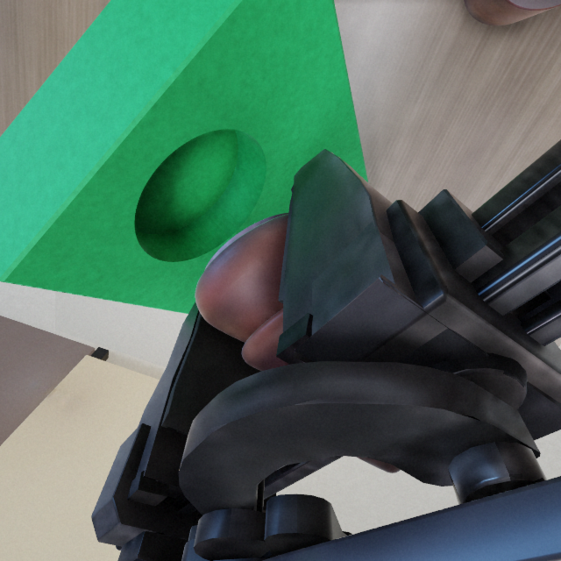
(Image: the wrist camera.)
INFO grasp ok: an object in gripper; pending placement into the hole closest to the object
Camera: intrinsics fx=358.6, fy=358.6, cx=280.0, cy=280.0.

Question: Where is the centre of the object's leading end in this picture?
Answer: (256, 253)
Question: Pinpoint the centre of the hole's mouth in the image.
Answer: (207, 202)
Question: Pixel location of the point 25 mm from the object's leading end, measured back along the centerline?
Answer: (318, 347)
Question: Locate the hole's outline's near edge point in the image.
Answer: (164, 159)
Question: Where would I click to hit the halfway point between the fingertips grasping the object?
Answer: (282, 261)
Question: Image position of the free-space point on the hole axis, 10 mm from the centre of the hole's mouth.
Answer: (233, 228)
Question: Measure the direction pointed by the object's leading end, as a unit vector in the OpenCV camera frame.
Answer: [-0.53, -0.79, 0.30]
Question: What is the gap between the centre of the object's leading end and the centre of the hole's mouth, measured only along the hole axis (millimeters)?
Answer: 17.2
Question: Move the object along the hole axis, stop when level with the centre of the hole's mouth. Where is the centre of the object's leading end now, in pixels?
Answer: (211, 209)
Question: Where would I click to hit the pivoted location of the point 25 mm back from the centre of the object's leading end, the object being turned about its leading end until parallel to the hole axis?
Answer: (335, 332)
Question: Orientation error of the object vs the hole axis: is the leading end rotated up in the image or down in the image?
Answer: Up
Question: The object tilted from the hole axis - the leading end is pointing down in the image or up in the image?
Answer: Up
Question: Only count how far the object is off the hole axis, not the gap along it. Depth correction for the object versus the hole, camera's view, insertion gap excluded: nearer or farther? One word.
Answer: nearer
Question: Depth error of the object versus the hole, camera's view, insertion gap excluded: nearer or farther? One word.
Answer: farther
